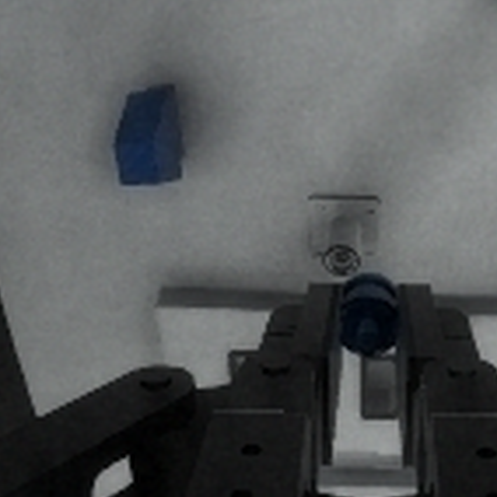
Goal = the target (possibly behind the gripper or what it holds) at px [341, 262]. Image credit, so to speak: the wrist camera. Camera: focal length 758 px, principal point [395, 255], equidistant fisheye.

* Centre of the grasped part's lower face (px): [368, 302]
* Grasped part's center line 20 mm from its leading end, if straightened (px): [365, 358]
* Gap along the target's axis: 11.5 mm
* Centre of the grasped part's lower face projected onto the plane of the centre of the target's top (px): [369, 275]
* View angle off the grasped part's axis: 19°
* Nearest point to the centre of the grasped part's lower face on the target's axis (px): [338, 289]
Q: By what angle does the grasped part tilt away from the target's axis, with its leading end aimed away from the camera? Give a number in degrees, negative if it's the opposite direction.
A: +15
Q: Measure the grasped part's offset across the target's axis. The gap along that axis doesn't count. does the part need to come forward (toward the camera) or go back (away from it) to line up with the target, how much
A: forward, 3.0 mm
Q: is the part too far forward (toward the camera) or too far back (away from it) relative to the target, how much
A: too far back, 3.0 mm
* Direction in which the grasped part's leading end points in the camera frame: [-0.03, -0.27, 0.96]
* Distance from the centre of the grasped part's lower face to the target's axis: 7.4 mm
